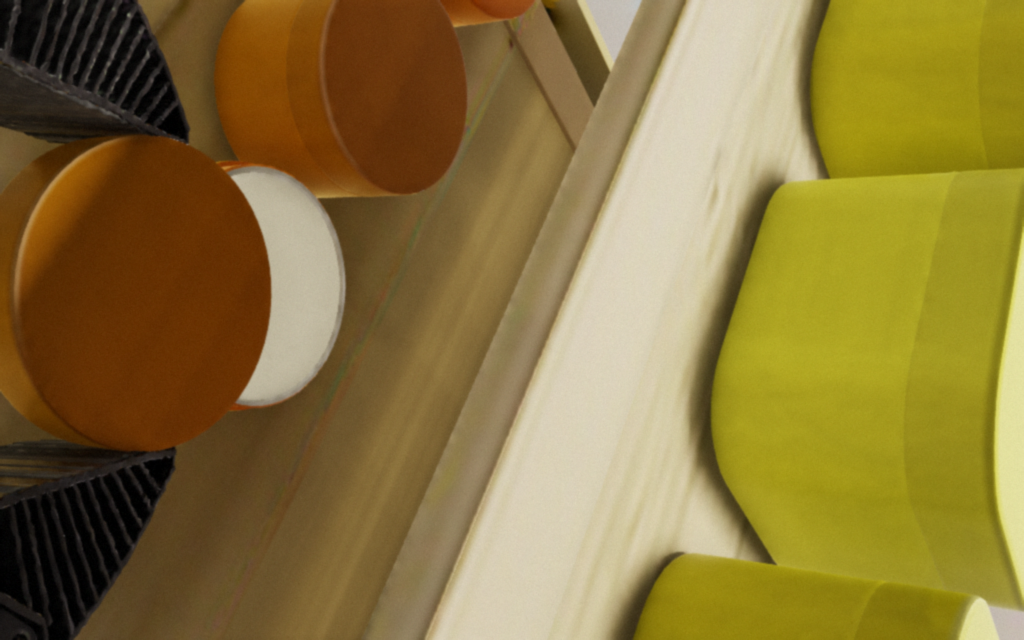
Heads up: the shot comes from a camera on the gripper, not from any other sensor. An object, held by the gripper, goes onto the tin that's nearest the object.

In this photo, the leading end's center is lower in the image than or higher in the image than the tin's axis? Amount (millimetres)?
Lower, 1.7 mm
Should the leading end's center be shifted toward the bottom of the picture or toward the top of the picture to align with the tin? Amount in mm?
Up, 1.7 mm
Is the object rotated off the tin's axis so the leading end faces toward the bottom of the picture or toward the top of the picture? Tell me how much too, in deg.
Up, 0.2°
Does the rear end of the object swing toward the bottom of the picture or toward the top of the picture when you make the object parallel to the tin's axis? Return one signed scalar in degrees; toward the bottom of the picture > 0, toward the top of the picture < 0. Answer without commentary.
-0.2
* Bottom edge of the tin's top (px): (262, 409)
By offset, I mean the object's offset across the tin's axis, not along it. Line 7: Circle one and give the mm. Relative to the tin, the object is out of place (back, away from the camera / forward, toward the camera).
Forward, toward the camera, 41.1 mm
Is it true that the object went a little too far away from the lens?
No
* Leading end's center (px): (115, 292)
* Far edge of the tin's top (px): (347, 288)
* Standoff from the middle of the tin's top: 7.5 mm
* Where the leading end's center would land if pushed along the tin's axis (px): (88, 292)
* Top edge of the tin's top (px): (266, 163)
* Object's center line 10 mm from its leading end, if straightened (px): (154, 293)
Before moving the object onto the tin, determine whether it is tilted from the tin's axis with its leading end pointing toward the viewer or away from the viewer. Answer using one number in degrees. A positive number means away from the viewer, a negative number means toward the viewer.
-1.4
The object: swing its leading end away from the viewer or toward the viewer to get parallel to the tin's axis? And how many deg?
Away, 1.4°
